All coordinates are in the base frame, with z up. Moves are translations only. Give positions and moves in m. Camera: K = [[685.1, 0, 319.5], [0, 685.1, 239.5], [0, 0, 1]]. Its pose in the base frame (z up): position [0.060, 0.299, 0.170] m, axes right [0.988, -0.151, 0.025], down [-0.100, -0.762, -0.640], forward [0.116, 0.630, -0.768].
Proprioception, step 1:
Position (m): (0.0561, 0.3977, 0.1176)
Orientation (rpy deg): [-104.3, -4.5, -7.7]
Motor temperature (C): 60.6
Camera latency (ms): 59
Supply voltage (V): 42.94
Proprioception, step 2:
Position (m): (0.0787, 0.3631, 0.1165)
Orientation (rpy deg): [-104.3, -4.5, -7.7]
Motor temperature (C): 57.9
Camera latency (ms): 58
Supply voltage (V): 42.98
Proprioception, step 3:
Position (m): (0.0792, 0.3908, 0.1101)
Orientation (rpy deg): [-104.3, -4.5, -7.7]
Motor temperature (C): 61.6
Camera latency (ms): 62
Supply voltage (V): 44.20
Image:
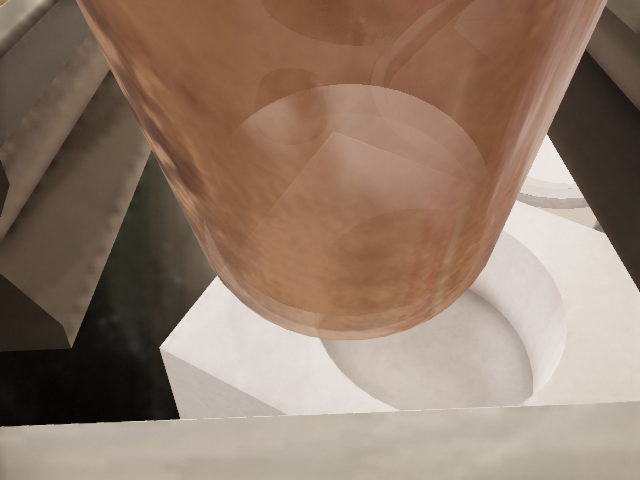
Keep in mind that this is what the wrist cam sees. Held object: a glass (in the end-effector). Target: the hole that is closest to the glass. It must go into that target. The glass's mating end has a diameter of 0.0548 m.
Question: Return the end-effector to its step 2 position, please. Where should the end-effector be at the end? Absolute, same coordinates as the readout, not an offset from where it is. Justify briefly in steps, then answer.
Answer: Now at (0.0792, 0.3908, 0.1101)
Move by (-0.0005, -0.0277, 0.0064)
x: 0.0792 - 0.0005 = 0.0787
y: 0.3908 - 0.0277 = 0.3631
z: 0.1101 + 0.0064 = 0.1165
Final answer: (0.0787, 0.3631, 0.1165)
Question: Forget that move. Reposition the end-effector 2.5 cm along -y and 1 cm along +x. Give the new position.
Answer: (0.0892, 0.3658, 0.1101)
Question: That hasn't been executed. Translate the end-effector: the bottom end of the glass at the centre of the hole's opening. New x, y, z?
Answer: (0.1023, 0.3936, 0.0737)
